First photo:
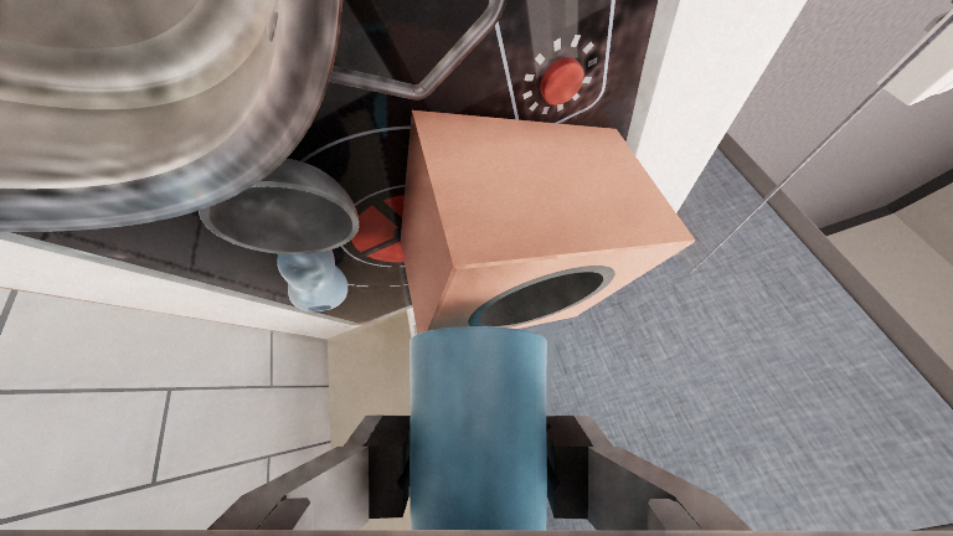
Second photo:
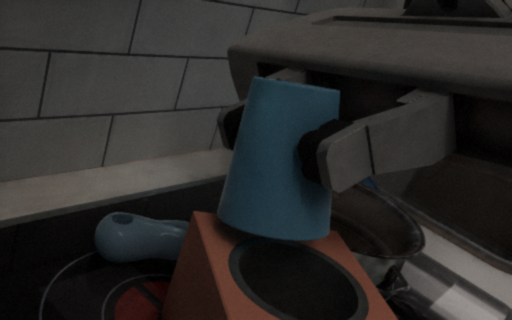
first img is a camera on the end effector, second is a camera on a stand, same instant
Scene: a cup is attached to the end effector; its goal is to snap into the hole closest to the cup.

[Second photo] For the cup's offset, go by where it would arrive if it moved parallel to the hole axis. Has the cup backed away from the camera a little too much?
Yes
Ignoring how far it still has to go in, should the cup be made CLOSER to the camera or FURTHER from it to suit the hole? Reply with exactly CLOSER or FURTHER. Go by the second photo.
CLOSER
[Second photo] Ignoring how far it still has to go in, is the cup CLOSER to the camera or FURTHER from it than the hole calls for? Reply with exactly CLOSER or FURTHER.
FURTHER
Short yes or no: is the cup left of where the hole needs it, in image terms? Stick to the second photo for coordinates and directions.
Yes
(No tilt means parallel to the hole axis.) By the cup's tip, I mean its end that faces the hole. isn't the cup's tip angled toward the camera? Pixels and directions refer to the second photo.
yes
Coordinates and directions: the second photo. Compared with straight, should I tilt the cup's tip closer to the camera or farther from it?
Farther from the camera.
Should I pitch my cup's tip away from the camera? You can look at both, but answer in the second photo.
Yes.
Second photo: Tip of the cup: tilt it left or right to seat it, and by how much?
Left by 11°
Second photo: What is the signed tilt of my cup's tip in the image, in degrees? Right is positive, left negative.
11°
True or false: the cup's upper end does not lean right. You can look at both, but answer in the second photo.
true
